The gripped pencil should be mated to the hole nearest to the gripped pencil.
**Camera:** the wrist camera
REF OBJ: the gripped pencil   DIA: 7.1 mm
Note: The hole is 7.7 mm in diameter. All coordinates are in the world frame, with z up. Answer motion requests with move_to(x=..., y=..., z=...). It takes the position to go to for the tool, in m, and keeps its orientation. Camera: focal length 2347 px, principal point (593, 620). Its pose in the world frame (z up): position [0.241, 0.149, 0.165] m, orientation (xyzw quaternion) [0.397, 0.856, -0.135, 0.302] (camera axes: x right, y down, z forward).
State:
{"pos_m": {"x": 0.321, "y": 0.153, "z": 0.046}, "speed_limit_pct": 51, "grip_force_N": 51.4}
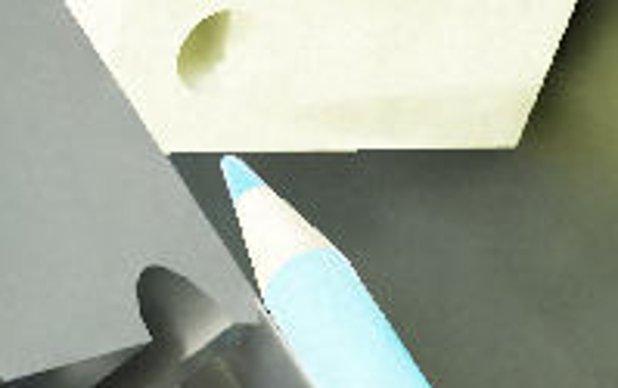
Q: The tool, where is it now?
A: {"x": 0.321, "y": 0.153, "z": 0.046}

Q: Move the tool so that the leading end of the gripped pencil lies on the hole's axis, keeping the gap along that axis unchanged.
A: move_to(x=0.315, y=0.153, z=0.046)

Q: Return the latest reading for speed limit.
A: 51%

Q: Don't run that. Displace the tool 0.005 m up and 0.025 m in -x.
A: move_to(x=0.296, y=0.153, z=0.051)
